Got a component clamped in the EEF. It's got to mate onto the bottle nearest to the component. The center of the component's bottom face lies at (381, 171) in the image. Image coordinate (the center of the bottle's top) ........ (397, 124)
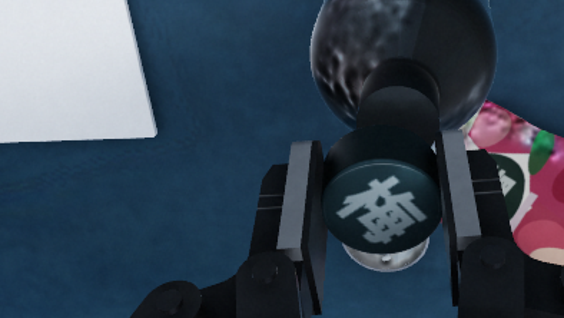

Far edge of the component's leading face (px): (376, 216)
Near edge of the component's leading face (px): (386, 124)
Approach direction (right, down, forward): [0.08, -0.40, 0.91]
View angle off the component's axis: 38°
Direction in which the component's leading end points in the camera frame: [0.01, -0.50, 0.86]
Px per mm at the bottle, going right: 3.5
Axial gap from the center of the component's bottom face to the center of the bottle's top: 26.0 mm
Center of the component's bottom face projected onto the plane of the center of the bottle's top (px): (386, 124)
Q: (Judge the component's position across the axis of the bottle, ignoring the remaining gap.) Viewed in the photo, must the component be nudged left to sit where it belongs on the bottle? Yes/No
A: No
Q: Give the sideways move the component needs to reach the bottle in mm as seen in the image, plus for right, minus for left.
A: +3.2 mm
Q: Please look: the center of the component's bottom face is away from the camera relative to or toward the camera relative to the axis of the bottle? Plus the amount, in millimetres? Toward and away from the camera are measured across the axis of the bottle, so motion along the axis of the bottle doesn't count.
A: Away, 0.6 mm
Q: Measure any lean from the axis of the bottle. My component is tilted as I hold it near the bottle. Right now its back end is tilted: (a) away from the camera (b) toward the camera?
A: a
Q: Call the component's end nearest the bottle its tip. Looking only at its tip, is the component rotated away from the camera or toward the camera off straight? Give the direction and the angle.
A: Toward the camera, 6°
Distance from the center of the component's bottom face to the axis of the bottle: 3.2 mm
